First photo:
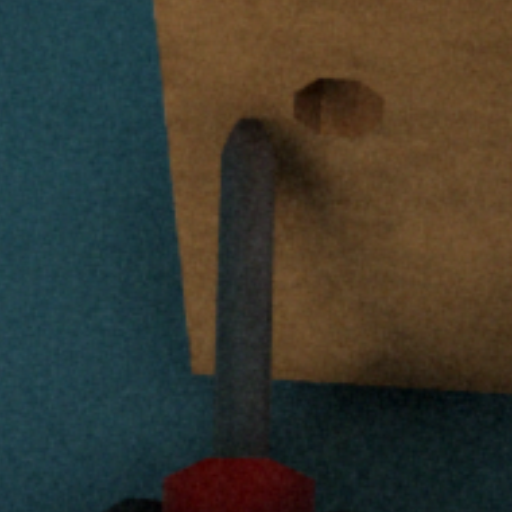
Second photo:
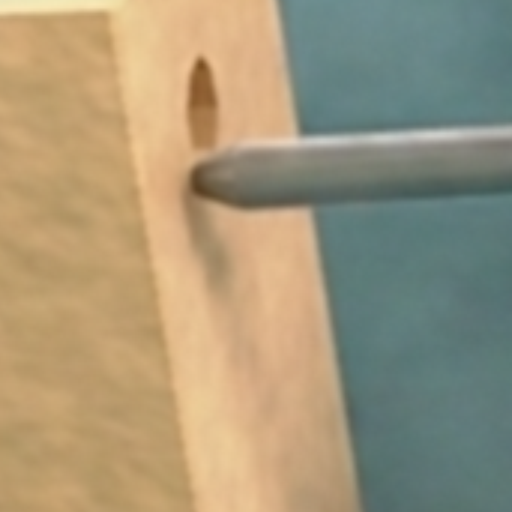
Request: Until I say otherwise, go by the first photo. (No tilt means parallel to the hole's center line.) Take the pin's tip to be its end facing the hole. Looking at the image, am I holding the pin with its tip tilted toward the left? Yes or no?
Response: Yes
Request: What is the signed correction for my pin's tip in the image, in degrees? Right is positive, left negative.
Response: 3°
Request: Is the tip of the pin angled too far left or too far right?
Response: Too far left
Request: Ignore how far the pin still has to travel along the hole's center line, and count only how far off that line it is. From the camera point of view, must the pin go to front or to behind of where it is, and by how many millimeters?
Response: To front, 2.2 mm
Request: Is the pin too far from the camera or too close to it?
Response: Too far from the camera, by 2.2 mm.
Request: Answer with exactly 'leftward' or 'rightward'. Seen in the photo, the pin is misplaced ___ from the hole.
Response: leftward
